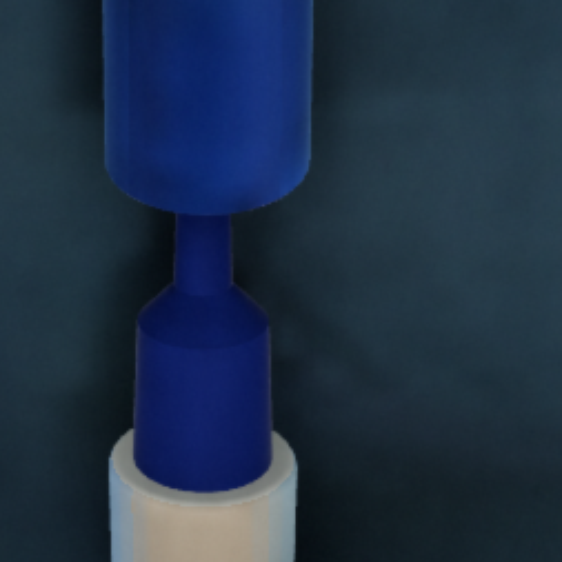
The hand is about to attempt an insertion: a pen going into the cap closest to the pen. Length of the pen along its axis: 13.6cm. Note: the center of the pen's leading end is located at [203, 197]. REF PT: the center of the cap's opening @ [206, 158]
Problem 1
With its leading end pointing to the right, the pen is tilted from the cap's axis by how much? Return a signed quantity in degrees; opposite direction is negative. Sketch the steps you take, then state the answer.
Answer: Leading end at [203, 197]
20 mm back along its center line: [202, 433]
If it were straight, that would be at [203, 403]
The difference has a component of 0.6 px to the left
At about 12.64 px/mm, that's 0.6 / 12.64 = 0.0 mm
Its back end leans asin(0.0 / 20) = 0° that way
Answer: 0
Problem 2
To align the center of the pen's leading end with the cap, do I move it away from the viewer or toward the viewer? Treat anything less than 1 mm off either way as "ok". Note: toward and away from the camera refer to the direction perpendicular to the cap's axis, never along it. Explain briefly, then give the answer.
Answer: Leading end at [203, 197], cap at [206, 158]
Gap along the axis ≈ 6.1 mm
Pushed straight in, it lands at [203, 127]
Its miss has a component of 31.4 px away from the viewer
Scale that way ≈ 7.57 px/mm
Offset = 31.4 / 7.57 = 4.1 mm
Answer: toward
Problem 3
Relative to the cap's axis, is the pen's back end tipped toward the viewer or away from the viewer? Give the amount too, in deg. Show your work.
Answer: Leading end at [203, 197]
20 mm back along its center line: [202, 433]
If it were straight, that would be at [203, 403]
The difference has a component of 33.2 px toward the viewer
At about 8.37 px/mm, that's 33.2 / 8.37 = 4.0 mm
Its back end leans asin(4.0 / 20) = 12° that way, so its leading end points away from the viewer
Answer: toward, 12°
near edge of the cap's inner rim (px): [206, 212]
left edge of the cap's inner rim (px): [111, 158]
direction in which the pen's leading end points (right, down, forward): [-0.04, -0.91, -0.41]
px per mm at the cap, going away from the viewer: 7.8
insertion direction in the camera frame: [-0.06, -0.81, -0.58]
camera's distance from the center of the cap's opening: 11.7 cm
